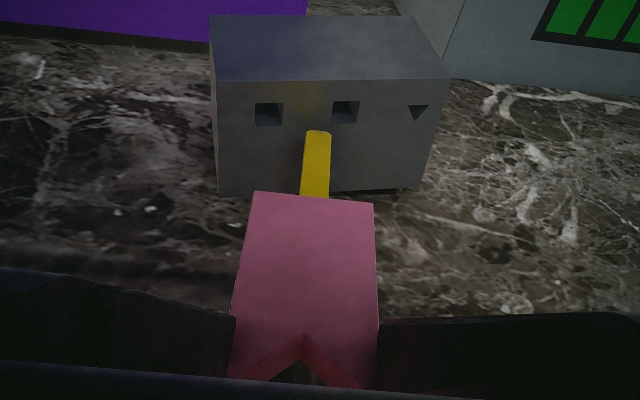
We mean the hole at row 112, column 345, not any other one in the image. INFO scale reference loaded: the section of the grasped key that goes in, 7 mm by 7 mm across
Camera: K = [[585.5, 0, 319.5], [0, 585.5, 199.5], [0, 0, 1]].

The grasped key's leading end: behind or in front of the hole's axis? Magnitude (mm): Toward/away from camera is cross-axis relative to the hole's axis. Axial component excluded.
0.5 mm behind
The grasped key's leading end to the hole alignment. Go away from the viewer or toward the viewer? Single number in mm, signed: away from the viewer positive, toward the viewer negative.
-0.5
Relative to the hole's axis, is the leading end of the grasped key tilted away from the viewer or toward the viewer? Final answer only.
Away
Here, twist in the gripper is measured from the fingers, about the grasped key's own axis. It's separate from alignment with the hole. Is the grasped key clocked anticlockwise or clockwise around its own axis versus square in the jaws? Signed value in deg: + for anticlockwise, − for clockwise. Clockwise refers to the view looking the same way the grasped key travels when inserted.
-1
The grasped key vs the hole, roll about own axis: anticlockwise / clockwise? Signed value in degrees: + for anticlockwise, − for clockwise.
-1
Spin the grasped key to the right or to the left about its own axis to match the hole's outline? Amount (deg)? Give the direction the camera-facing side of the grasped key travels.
1 degree left
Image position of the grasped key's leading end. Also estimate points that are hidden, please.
[317, 137]
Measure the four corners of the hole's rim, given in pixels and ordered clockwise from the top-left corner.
[333, 101], [360, 100], [356, 123], [330, 124]
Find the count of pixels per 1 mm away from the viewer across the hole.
2.8
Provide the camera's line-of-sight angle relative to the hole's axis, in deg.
38
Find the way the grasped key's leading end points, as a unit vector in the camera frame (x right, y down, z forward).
[0.04, -0.63, 0.78]
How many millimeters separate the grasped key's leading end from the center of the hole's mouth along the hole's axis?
5.9 mm
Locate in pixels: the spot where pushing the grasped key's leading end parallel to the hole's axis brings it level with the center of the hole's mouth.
[314, 124]
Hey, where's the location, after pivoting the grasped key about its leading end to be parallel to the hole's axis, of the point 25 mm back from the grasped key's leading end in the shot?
[336, 199]
